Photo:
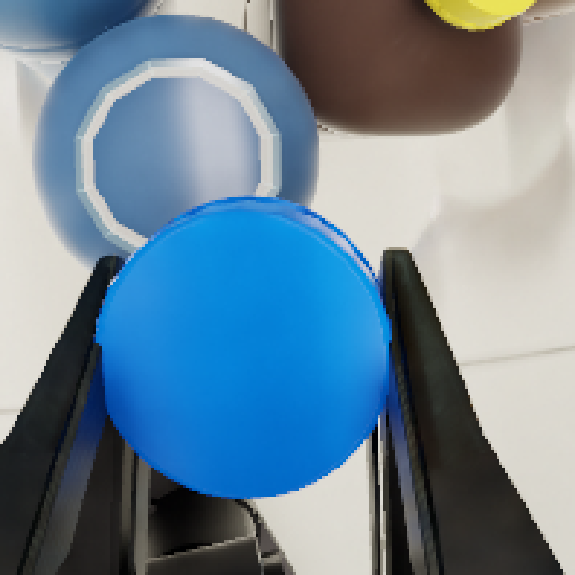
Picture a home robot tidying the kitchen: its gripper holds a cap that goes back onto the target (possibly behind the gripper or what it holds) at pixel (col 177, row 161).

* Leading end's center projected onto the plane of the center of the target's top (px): (242, 313)
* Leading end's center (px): (250, 332)

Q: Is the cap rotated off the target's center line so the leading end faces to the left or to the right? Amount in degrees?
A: Right, 11°

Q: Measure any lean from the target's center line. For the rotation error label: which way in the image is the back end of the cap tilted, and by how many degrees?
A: Left, 11°
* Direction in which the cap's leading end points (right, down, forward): [0.14, -0.15, 0.98]
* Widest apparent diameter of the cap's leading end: 268 px
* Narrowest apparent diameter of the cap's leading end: 259 px
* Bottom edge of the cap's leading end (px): (247, 456)

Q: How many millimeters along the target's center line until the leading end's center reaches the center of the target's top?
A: Can't tell exactly when looking along the axis: roughly 2 to 15 mm. A side view would help.
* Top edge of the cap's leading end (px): (252, 195)
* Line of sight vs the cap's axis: 14°

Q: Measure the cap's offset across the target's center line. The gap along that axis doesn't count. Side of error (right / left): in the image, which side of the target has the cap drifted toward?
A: Right

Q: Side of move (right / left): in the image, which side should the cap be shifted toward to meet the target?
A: Left

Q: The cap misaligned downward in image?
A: Yes
